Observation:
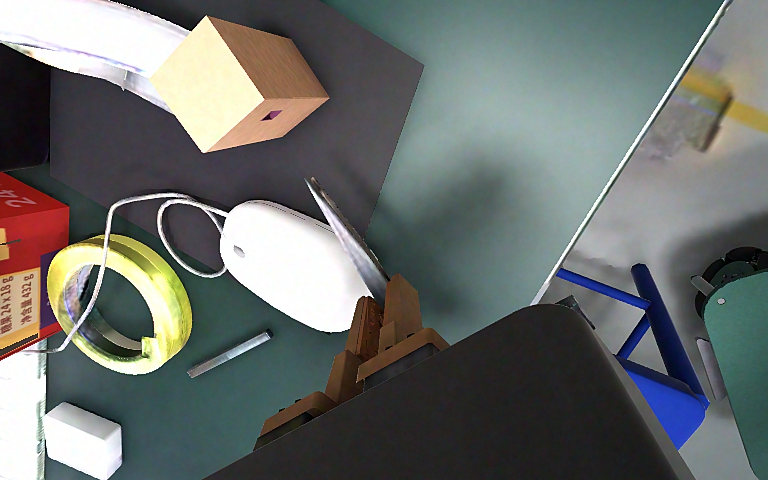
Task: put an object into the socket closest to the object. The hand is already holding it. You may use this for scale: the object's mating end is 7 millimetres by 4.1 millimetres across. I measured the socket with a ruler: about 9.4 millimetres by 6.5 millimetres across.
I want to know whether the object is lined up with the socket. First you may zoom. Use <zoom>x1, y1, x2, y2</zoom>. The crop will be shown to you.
<zoom>230, 70, 410, 250</zoom>
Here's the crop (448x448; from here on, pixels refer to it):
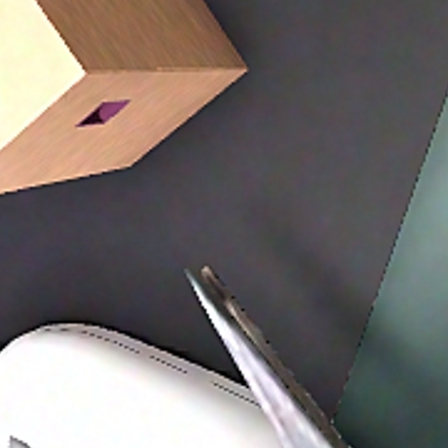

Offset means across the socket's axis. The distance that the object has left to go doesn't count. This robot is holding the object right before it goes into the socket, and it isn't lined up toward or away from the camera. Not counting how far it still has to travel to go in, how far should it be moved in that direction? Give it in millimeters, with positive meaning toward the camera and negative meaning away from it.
-2.8 mm

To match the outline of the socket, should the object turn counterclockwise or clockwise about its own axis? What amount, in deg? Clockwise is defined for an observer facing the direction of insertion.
Hard to tell from this view: probably between 4 degrees clockwise and 27 degrees counterclockwise. A closer look or another angle would help.

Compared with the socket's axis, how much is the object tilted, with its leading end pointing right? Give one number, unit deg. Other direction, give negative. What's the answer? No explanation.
1

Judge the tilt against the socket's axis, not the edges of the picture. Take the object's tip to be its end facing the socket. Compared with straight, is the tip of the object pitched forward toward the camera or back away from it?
The tip is pitched back away from the camera.

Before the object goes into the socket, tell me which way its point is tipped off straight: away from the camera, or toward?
Away

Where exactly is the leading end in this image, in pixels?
[197, 267]

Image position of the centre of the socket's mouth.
[103, 113]

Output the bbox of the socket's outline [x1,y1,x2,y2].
[78, 101, 128, 125]

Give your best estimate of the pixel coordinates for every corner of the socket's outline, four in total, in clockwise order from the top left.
[78, 125], [103, 103], [128, 101], [104, 122]

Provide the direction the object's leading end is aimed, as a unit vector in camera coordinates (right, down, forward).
[-0.56, -0.83, 0.06]

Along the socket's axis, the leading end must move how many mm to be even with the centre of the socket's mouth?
32.3 mm

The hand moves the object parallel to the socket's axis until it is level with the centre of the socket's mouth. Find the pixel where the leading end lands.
[91, 116]
